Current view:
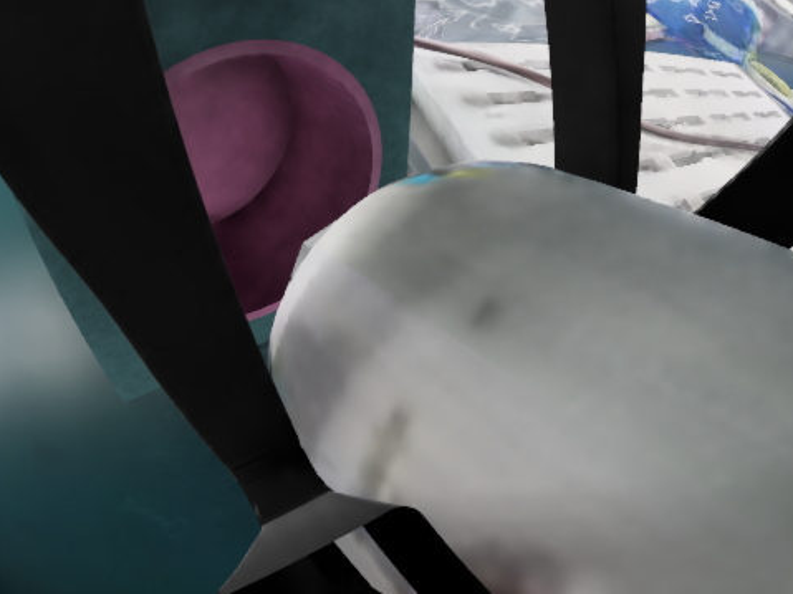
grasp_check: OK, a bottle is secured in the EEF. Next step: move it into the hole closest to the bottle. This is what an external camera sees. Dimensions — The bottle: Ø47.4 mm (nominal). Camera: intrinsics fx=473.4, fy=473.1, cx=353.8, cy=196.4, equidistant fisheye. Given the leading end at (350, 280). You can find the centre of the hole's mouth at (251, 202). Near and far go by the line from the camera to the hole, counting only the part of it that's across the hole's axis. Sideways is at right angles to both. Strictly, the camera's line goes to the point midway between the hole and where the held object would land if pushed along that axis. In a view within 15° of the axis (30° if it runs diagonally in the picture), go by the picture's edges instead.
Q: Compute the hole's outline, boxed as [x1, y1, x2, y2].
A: [100, 54, 372, 318]
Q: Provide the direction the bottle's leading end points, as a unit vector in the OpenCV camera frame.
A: [-0.57, -0.28, 0.77]
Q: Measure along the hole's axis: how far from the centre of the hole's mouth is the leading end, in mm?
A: 24.1 mm
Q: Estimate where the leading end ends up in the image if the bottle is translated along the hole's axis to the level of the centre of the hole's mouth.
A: (276, 203)
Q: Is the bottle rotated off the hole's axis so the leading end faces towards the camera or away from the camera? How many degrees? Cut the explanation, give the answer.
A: away, 9°
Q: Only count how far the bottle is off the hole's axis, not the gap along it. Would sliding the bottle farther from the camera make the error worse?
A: Yes
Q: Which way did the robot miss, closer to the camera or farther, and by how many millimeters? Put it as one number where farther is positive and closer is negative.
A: +4.2 mm
